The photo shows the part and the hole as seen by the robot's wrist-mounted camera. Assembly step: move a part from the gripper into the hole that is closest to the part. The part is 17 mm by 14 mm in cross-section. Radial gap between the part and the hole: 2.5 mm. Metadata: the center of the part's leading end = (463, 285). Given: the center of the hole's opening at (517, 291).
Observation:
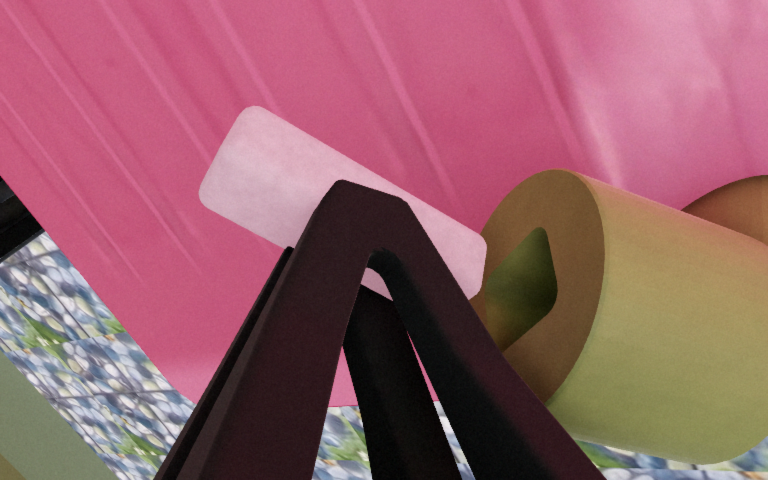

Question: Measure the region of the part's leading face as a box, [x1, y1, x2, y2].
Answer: [434, 238, 493, 331]

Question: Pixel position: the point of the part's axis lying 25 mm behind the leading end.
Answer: (348, 221)

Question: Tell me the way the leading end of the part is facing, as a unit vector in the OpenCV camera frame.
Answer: [0.84, 0.47, 0.25]

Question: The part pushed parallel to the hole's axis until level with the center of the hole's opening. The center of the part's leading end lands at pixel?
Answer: (510, 299)

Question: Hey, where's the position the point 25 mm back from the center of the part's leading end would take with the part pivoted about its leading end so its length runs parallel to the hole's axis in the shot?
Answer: (338, 250)

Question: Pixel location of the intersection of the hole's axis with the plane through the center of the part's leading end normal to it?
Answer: (470, 277)

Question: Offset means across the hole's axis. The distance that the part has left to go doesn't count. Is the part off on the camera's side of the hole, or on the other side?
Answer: the other side

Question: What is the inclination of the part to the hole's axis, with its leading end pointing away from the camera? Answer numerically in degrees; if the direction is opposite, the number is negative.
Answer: -3.0

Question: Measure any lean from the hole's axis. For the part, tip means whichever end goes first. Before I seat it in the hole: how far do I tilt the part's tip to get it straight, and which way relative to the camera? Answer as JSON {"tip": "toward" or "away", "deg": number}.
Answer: {"tip": "away", "deg": 3.0}

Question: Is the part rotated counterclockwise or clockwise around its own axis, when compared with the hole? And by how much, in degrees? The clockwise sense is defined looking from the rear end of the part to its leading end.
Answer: 4.0° clockwise

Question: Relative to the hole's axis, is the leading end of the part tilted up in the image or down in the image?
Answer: Down

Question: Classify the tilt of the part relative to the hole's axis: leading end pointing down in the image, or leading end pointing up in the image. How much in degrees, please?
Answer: 12.2° down
